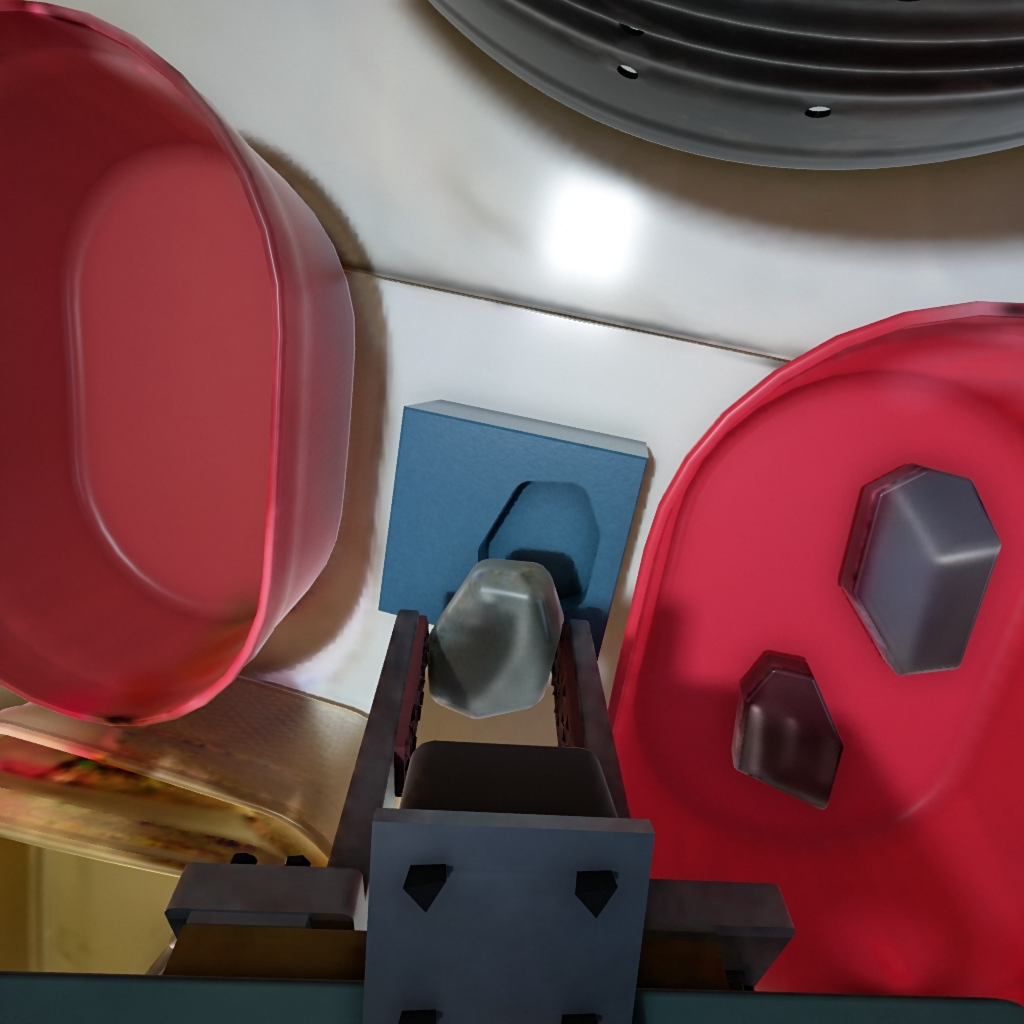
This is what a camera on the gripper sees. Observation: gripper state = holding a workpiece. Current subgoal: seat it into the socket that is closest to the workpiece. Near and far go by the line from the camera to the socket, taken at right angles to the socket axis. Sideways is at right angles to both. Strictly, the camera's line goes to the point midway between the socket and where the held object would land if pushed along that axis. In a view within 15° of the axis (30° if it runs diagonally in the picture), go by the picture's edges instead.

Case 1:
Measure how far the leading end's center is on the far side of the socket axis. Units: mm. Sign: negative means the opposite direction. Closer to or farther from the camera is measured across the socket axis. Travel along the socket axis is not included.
17.4
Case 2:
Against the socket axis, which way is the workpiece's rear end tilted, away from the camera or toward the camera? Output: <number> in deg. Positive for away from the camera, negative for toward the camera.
4
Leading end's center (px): (500, 621)
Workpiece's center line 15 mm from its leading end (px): (487, 651)
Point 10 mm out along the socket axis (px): (530, 563)
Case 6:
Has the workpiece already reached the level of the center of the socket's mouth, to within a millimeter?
No
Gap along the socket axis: 15.9 mm
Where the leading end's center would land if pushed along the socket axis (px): (511, 599)
